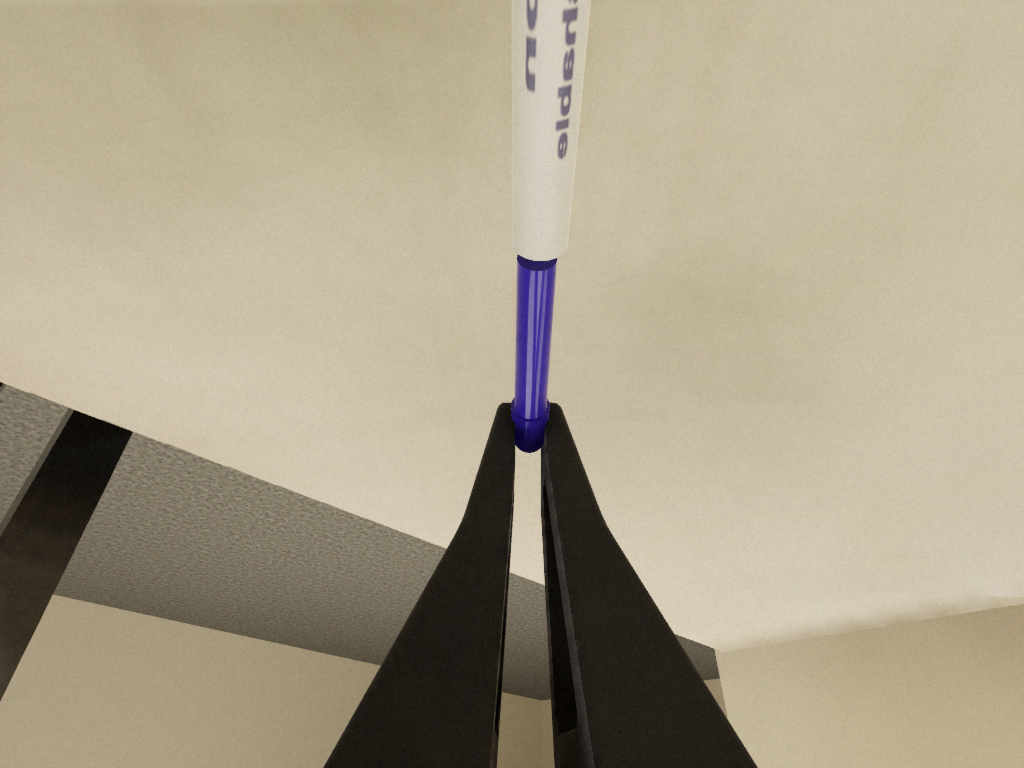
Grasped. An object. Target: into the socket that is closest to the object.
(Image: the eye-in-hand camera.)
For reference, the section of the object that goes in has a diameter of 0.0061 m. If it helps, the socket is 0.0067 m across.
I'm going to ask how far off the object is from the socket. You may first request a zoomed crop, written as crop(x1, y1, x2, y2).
crop(390, 140, 640, 390)
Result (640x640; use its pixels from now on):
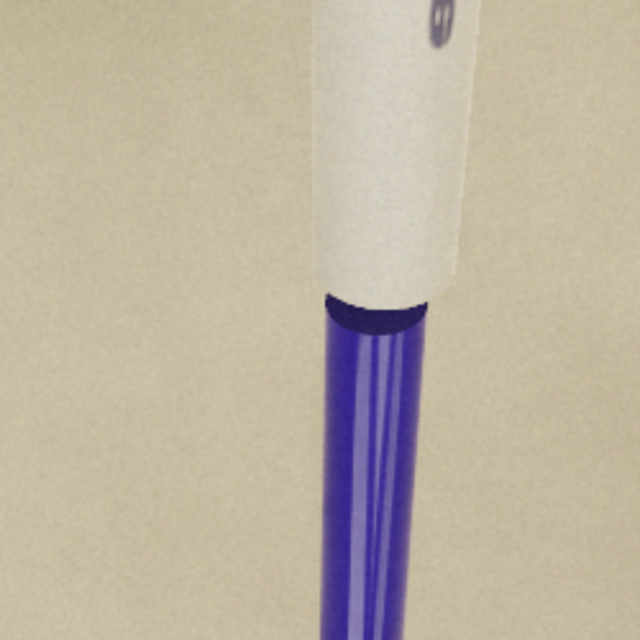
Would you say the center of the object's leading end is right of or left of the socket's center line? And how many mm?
0.3 mm left
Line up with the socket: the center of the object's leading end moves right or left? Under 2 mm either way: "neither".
neither
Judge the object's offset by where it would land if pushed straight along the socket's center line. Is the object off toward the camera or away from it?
toward
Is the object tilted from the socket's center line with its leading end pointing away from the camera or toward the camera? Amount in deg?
1.5 degrees away
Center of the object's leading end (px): (376, 302)
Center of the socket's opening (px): (383, 262)
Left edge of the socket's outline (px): (324, 260)
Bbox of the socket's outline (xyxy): [324, 226, 443, 301]
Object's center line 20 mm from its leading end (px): (366, 536)
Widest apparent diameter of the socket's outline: 119 px
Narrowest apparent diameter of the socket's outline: 76 px
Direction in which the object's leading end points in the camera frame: [0.00, -0.63, -0.77]
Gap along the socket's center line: 2.3 mm
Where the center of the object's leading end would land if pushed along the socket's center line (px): (377, 270)
